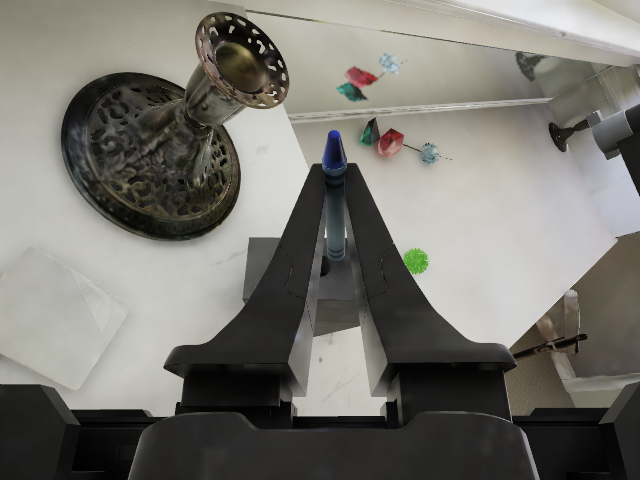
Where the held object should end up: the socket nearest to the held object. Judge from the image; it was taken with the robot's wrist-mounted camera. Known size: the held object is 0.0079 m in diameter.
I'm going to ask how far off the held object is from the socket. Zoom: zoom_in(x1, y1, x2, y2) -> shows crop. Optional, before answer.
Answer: zoom_in(290, 210, 390, 310)
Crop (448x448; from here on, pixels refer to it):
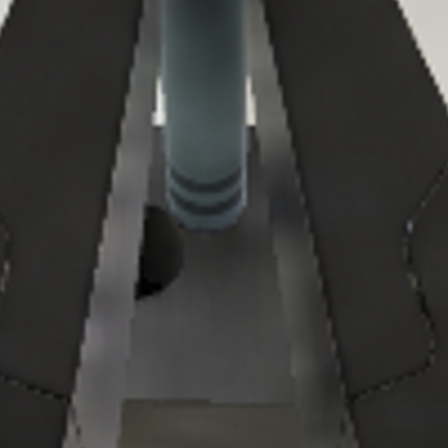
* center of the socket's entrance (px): (132,249)
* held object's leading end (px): (207,204)
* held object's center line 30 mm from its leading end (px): (204,61)
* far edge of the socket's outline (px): (129,201)
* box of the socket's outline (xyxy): [79, 201, 185, 299]
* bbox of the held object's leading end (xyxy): [170, 171, 243, 237]
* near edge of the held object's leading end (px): (209,237)
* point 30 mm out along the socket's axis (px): (117,117)
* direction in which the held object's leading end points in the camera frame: [0.04, 0.45, 0.89]
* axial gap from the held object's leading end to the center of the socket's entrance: 5 mm
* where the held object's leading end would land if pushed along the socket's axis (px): (207,225)
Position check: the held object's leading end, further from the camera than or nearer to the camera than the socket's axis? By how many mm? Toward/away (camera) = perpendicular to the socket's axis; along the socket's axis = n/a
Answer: further, 2 mm
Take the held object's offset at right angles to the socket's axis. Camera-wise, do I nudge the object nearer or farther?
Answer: nearer
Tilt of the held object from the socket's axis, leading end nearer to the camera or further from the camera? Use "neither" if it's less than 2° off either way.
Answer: neither
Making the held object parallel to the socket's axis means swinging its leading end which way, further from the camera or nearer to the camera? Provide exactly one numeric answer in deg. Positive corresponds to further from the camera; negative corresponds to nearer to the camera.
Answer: 0.1
